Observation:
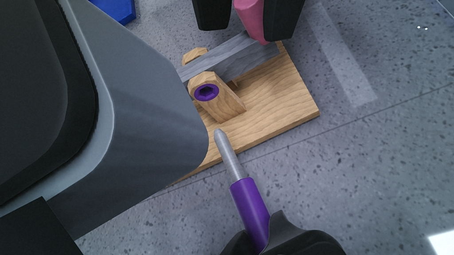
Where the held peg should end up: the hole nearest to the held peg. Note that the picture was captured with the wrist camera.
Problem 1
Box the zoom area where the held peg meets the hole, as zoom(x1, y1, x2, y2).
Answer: zoom(130, 50, 270, 190)
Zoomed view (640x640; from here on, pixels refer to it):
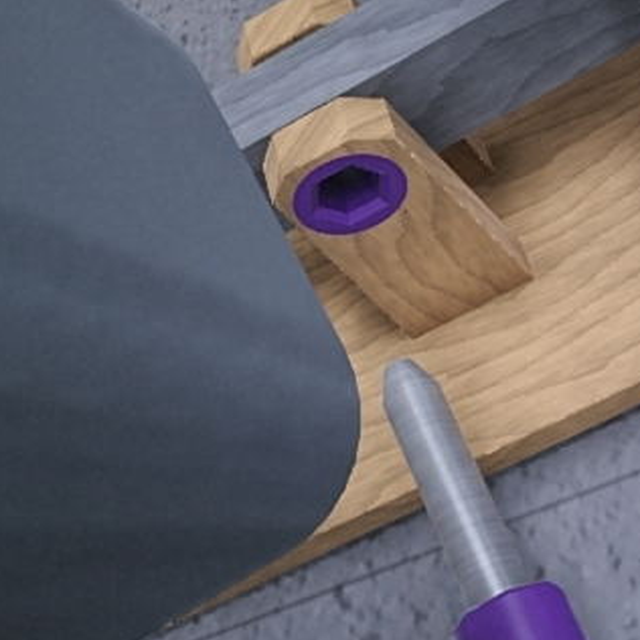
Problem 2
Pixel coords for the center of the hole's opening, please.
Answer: (350, 194)
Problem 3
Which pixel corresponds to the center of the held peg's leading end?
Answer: (397, 365)
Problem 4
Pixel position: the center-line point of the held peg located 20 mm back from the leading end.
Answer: (455, 494)
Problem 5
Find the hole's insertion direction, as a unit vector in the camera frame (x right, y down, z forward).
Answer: [-0.25, -0.80, 0.55]
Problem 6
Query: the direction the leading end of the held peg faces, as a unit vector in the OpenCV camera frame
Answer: [-0.38, -0.81, 0.46]
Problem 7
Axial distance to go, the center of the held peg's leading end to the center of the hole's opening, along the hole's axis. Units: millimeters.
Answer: 30.6 mm
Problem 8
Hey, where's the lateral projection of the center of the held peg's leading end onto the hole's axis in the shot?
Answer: (400, 364)
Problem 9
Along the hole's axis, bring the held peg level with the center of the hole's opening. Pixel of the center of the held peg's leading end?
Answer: (348, 195)
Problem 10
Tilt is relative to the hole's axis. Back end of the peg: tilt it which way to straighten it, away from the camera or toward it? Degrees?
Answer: Toward the camera, 5°
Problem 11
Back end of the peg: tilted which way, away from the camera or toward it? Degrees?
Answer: Away from the camera, 5°
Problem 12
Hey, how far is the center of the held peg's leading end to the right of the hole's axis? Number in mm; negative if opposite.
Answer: -0.3
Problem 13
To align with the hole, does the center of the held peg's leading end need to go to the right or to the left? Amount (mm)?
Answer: 0.3 mm right
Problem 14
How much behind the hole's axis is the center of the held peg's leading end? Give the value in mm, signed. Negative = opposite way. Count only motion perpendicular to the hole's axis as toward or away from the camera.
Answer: 0.1
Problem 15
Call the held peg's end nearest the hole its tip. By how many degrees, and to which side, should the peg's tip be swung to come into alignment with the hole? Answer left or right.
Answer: 7 degrees, right
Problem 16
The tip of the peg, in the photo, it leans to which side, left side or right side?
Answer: left
